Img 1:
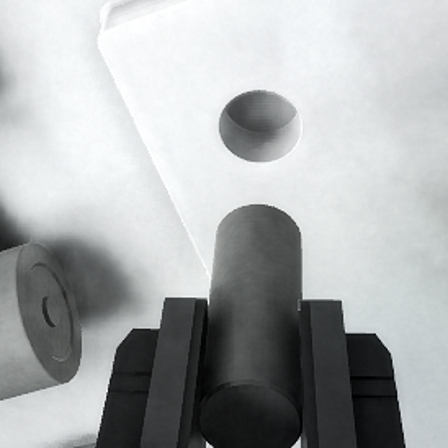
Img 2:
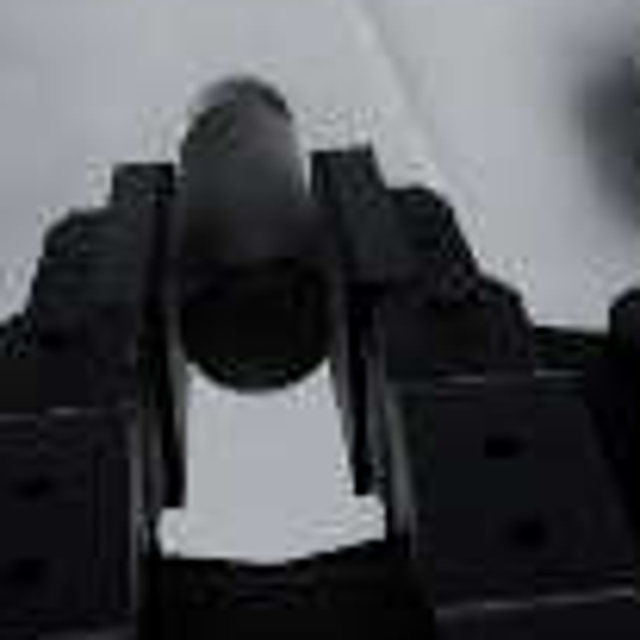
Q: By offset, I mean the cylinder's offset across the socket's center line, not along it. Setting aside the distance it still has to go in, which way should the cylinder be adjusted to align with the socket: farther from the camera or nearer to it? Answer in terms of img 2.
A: Farther
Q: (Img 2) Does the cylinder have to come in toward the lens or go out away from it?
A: out
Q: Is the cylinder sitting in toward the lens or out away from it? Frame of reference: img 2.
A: in
